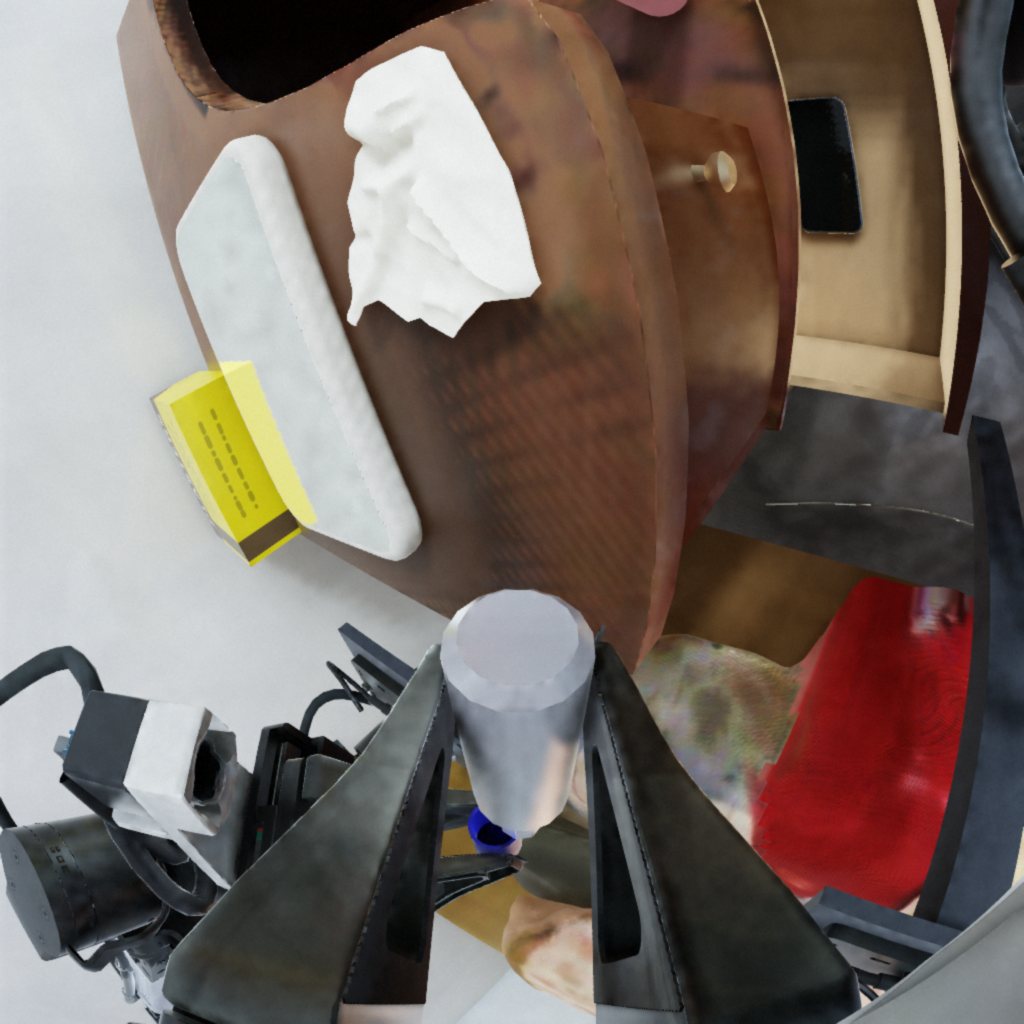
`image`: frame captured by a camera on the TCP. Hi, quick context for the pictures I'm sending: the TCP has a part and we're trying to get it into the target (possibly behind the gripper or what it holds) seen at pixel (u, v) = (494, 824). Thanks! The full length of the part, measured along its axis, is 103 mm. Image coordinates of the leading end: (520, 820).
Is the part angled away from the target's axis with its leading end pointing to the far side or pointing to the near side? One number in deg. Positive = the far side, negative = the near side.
0
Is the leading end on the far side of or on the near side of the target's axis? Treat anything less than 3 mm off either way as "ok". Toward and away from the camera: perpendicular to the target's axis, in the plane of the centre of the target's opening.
ok
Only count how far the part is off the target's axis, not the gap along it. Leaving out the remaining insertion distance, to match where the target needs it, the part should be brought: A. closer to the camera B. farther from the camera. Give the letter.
B
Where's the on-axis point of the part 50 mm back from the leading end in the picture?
(519, 762)
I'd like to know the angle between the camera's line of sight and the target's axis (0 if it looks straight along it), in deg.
17°
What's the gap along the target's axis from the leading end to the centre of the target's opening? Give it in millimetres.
5.4 mm
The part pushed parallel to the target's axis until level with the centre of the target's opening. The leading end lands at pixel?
(521, 825)
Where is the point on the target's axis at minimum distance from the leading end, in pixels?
(493, 820)
